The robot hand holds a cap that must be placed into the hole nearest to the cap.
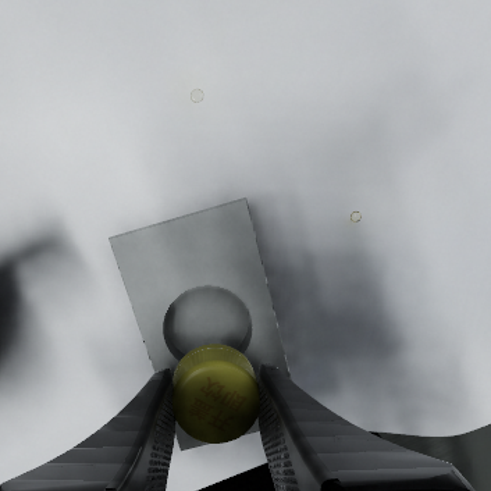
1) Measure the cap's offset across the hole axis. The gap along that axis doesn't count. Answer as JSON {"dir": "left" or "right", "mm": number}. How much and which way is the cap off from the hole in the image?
{"dir": "right", "mm": 0.8}

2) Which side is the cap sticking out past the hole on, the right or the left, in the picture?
right

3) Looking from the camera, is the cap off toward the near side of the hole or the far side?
Far side

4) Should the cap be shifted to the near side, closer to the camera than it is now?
Yes

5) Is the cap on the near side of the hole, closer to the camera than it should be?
No
